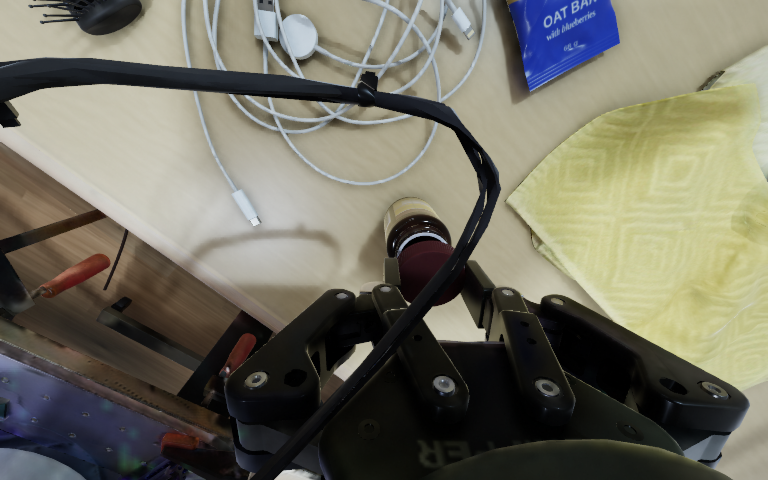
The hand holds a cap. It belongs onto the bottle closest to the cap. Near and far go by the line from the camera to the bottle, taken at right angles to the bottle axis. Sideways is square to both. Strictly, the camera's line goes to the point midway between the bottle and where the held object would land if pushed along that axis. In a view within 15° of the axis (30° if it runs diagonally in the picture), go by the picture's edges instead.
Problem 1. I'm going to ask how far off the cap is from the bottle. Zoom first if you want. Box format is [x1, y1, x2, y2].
[380, 210, 490, 320]
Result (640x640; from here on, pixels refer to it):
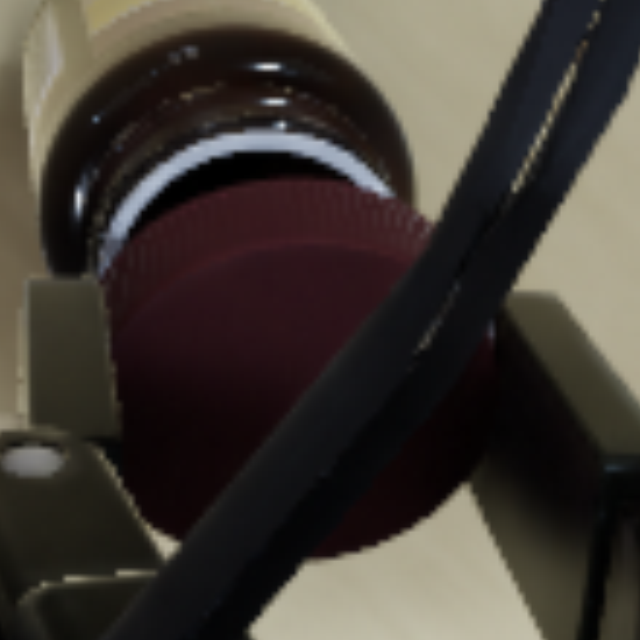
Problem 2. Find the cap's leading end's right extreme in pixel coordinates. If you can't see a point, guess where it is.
(478, 287)
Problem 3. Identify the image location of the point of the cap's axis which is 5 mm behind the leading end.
(286, 378)
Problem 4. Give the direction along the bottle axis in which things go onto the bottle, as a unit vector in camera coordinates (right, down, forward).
[-0.03, -0.34, 0.94]
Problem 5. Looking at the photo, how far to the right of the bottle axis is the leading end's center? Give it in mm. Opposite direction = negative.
-0.1
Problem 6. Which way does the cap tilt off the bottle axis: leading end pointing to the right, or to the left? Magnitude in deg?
right, 6 degrees
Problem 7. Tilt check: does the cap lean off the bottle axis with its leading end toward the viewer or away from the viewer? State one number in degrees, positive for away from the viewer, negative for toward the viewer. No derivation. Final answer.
-10
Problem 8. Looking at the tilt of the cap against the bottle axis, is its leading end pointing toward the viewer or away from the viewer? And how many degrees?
toward, 10 degrees
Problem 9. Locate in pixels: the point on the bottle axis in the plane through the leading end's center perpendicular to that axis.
(280, 345)
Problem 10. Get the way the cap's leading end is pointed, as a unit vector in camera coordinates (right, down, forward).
[0.00, -0.53, 0.85]
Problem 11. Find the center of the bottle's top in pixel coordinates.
(256, 284)
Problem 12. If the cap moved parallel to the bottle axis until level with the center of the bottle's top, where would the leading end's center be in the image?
(255, 286)
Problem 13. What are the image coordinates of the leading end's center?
(279, 347)
